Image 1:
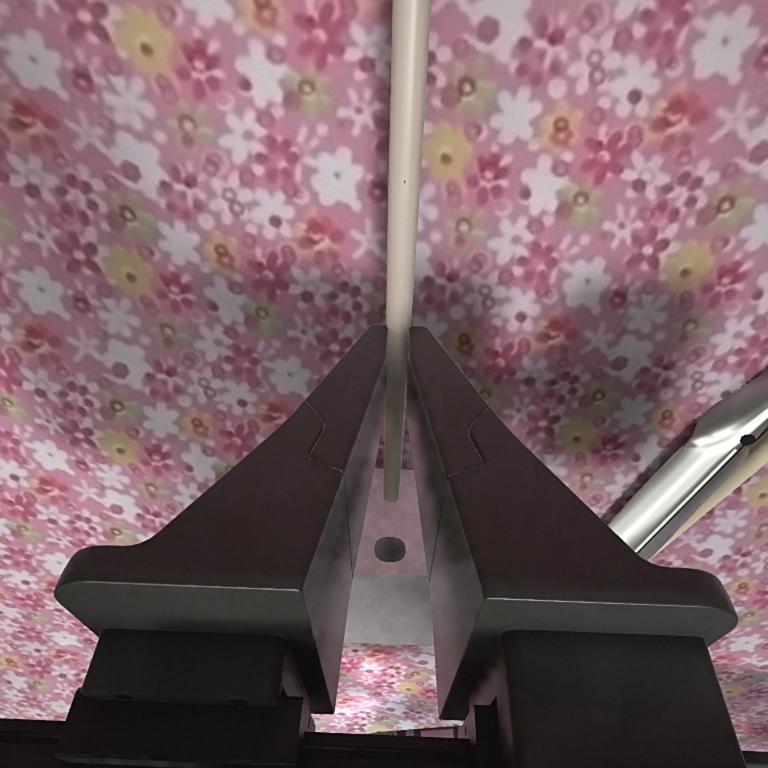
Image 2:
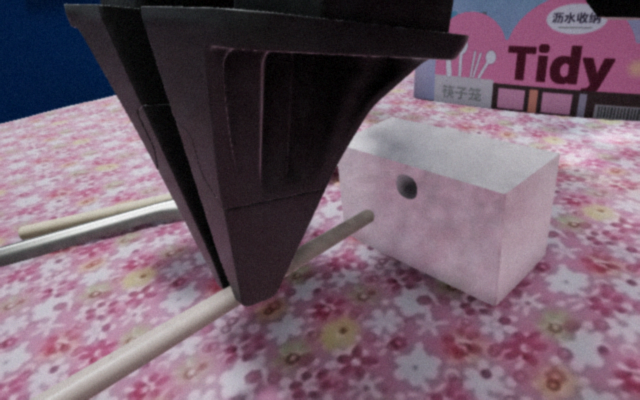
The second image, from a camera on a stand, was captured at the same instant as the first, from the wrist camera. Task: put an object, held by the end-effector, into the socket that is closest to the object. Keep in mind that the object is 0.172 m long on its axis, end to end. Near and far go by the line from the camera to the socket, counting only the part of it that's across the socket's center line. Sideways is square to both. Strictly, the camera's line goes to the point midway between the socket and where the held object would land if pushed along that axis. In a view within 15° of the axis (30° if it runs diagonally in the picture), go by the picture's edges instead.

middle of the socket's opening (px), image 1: (389, 549)
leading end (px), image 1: (391, 497)
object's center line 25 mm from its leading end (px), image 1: (394, 426)
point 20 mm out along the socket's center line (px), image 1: (391, 500)
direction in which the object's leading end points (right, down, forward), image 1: [-0.02, 0.82, 0.57]
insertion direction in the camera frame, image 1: [-0.02, 0.82, 0.57]
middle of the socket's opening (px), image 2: (406, 186)
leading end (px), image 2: (370, 214)
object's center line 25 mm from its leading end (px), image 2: (313, 248)
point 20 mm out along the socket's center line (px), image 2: (367, 209)
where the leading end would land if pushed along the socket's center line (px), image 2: (407, 192)
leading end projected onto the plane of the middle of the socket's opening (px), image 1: (389, 543)
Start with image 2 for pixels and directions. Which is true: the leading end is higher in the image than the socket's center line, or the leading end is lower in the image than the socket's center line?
lower
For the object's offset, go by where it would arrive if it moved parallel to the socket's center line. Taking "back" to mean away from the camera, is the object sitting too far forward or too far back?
too far back
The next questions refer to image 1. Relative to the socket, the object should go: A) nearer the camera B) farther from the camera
A
